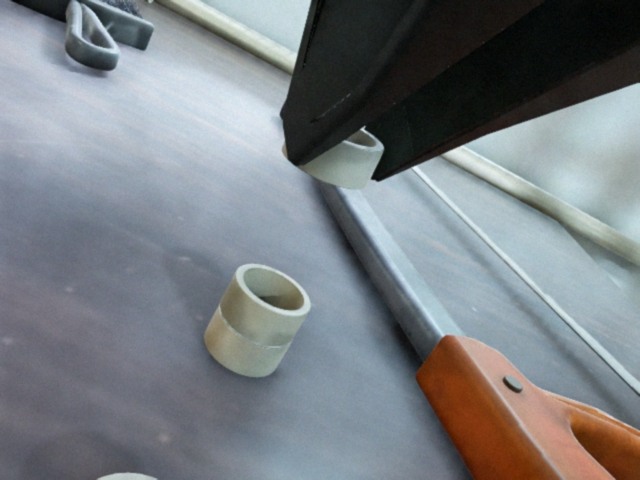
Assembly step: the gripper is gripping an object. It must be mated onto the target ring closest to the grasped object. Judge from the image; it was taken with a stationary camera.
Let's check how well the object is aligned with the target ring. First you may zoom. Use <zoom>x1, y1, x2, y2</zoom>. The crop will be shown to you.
<zoom>150, 80, 470, 400</zoom>
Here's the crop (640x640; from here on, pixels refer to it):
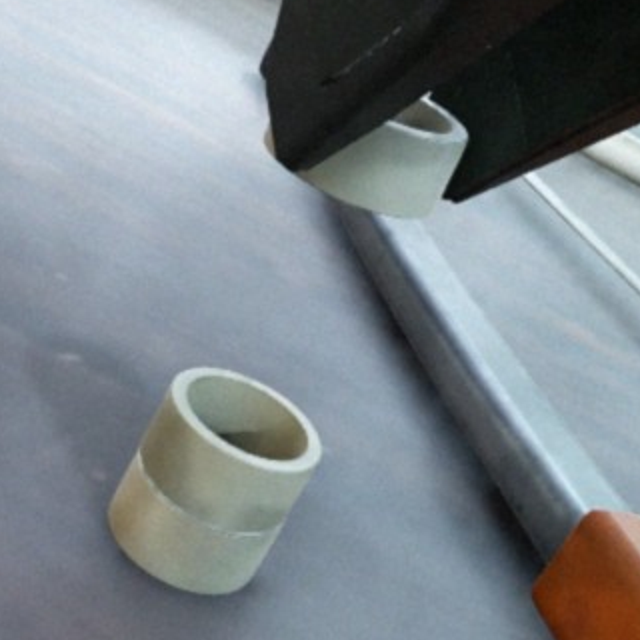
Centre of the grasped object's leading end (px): [349, 173]
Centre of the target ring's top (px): [248, 416]
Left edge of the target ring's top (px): [174, 376]
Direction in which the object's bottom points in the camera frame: [-0.38, 0.83, 0.40]
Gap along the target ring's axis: 34.8 mm
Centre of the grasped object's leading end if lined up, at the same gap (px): [378, 183]
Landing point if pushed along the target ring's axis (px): [219, 412]
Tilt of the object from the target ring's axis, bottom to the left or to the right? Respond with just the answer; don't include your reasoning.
Right
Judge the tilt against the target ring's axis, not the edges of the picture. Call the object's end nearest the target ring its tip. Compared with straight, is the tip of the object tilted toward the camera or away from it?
The tip is tilted 2° away from the camera.
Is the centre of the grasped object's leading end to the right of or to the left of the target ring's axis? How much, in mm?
Left, 3.5 mm
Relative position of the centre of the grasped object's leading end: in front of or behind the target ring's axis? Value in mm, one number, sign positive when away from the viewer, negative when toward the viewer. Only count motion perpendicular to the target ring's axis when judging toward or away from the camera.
-2.6
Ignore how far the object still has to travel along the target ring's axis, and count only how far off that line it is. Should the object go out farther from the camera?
Yes
